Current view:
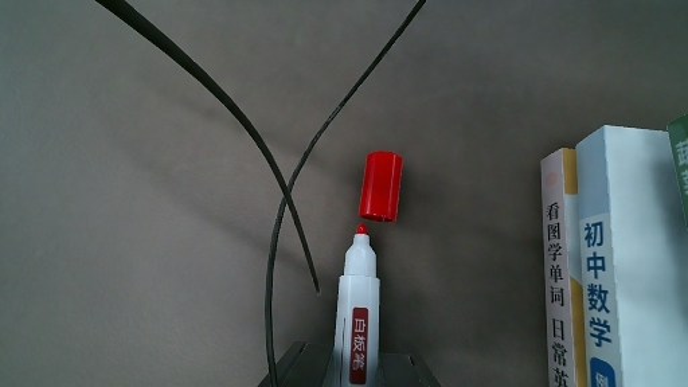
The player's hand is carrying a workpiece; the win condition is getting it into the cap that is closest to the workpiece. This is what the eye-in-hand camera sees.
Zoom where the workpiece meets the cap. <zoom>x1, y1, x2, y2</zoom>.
<zoom>280, 160, 420, 300</zoom>
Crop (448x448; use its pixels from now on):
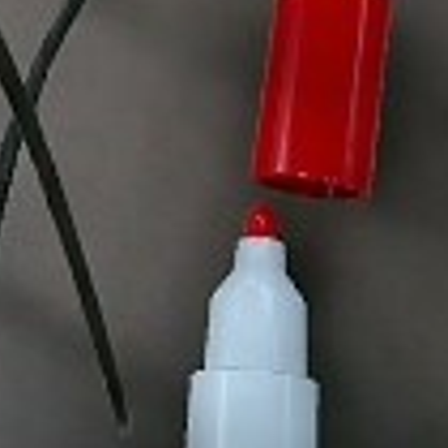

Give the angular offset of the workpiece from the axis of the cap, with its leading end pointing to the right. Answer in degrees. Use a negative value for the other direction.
-5

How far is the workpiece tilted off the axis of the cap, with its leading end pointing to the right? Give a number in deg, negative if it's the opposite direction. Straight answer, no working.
-5

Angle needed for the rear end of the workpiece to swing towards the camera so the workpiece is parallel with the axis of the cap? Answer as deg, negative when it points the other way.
-11

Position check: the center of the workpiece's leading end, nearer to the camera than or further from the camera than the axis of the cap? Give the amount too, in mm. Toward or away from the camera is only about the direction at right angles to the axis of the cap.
Hard to tell from this view: probably between 7.0 mm nearer and 9.0 mm further. A closer look or another angle would help.
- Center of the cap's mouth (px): [309, 188]
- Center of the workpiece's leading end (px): [262, 203]
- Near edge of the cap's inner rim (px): [311, 180]
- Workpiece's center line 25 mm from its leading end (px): [254, 386]
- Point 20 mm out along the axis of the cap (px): [290, 336]
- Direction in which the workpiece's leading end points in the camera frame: [0.07, -0.91, 0.42]
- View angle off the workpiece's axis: 71°
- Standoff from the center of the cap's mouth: 2.5 mm
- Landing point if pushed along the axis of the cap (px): [265, 186]
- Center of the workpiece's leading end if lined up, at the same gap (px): [307, 206]
